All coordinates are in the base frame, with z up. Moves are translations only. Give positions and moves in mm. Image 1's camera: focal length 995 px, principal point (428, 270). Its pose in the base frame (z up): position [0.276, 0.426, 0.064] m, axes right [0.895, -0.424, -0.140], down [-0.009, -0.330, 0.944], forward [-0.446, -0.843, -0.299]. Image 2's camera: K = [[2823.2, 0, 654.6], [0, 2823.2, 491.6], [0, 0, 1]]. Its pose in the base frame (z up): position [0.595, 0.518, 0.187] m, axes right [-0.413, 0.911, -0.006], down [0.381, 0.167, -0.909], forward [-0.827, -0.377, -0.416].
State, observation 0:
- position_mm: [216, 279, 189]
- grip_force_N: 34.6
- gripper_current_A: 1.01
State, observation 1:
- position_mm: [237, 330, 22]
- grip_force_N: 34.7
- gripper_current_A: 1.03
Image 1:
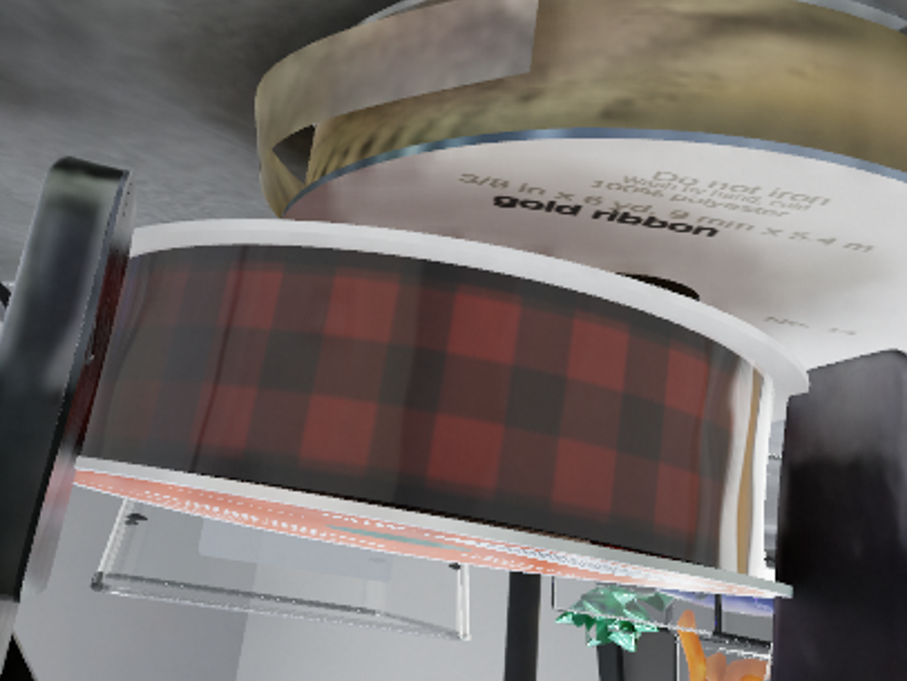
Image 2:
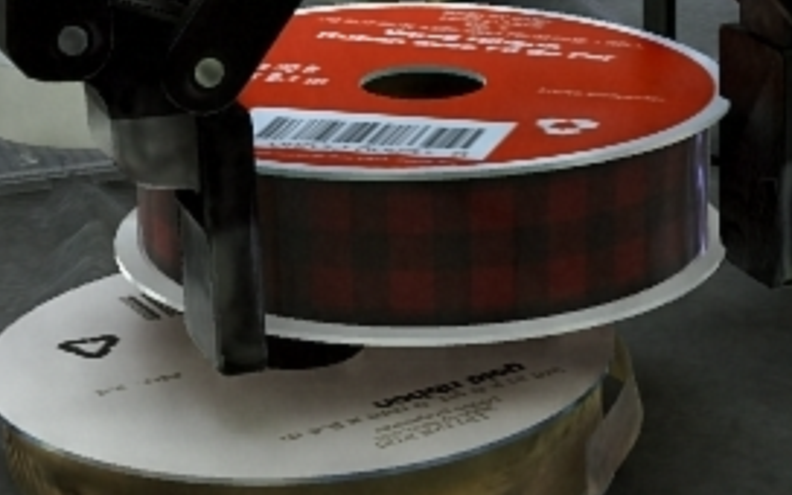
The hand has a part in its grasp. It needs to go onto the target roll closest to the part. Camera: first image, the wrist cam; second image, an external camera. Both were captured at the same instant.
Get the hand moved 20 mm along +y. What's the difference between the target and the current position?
[0, 20, 0]
